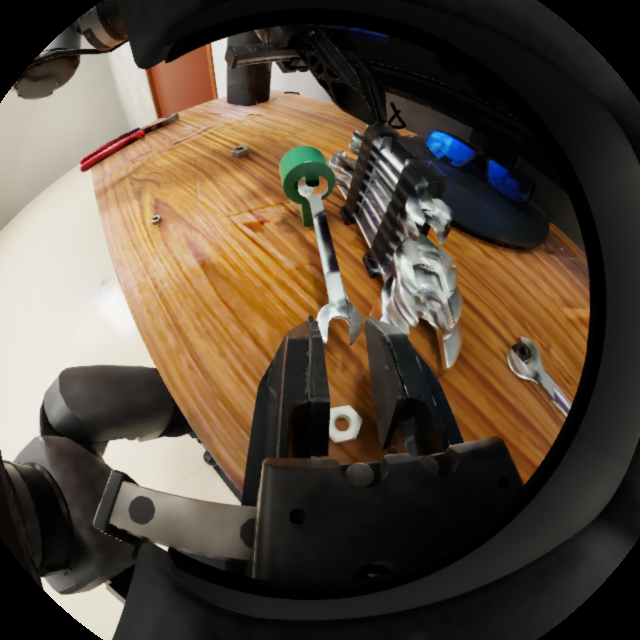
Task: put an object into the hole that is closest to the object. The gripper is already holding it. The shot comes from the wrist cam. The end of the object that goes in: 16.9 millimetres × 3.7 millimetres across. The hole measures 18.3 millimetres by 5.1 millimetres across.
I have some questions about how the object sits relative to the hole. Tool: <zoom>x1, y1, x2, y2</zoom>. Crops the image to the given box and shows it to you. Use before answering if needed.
<zoom>220, 120, 360, 260</zoom>
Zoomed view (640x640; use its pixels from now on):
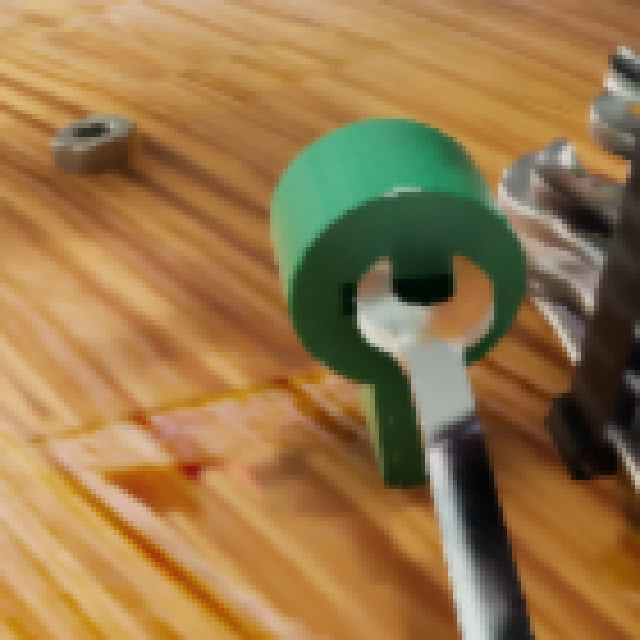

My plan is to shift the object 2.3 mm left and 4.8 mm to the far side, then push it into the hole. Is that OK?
Not yet. Swing the object's rear end 6° right and 7° to the near side, pivoting on its leading end. Roll it 3° clockwise, as seen from its rear end. Then make that move, and guide it straight in.

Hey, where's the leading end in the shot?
(417, 265)

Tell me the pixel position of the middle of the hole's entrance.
(410, 293)

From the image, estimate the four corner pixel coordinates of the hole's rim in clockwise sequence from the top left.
(340, 284), (478, 272), (476, 303), (341, 316)

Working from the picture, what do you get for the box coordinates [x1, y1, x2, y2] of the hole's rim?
[340, 272, 478, 316]

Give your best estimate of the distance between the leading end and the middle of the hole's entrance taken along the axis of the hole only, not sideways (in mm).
1.5 mm

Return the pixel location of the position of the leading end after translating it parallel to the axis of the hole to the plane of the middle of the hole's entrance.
(415, 260)

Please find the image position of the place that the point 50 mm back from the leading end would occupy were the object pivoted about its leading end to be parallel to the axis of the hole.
(515, 513)
